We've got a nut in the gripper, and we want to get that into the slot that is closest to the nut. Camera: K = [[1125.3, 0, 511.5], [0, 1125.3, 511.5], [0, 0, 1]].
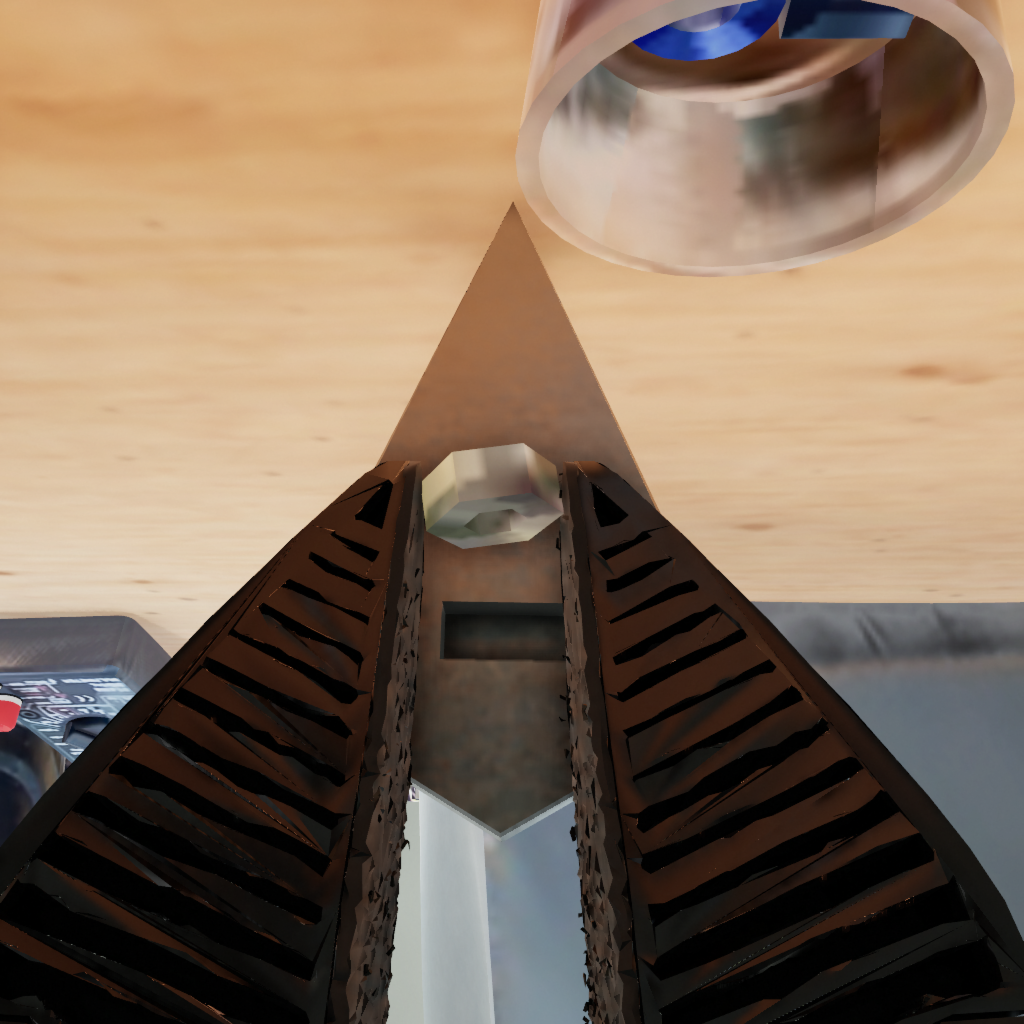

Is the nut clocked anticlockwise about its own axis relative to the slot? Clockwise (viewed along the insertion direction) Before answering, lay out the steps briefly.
Across its leading end, its midline runs from x=450, y=526 to x=533, y=516
Matched to the slot, that would run from x=450, y=520 to x=533, y=522
So it's rolled about 9° anticlockwise
=> Yes

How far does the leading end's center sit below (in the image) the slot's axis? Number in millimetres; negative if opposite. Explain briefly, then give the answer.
Leading end at x=492, y=521, slot at x=504, y=630
Gap along the axis ≈ 23.4 mm
Pushed straight in, it lands at x=496, y=580
Its miss has a component of 49.9 px toward the top of the picture
Scale that way ≈ 8.29 px/mm
Offset = 49.9 / 8.29 = 6.0 mm
=> -6.0

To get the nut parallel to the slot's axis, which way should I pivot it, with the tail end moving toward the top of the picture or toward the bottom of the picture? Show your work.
Leading end at x=492, y=521
10 mm back along its center line: x=491, y=478
If it were straight, that would be at x=489, y=488
The difference has a component of 10.1 px toward the top of the picture
At about 10.41 px/mm, that's 10.1 / 10.41 = 1.0 mm
Its tail end leans asin(1.0 / 10) = 6° that way, so its leading end points toward the bottom of the picture
=> Down

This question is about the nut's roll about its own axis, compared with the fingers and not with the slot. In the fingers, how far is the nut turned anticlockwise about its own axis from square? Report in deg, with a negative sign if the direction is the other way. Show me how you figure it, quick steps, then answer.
Across its leading end, its midline runs from x=450, y=526 to x=533, y=516
Square in the fingers, that would run from x=450, y=521 to x=533, y=521
So it's rolled about 8° anticlockwise
=> +8

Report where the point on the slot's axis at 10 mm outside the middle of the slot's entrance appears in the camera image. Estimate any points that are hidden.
x=503, y=611

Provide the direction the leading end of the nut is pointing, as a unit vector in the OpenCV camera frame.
[-0.01, 0.40, 0.92]

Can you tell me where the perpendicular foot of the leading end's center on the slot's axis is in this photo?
x=502, y=580
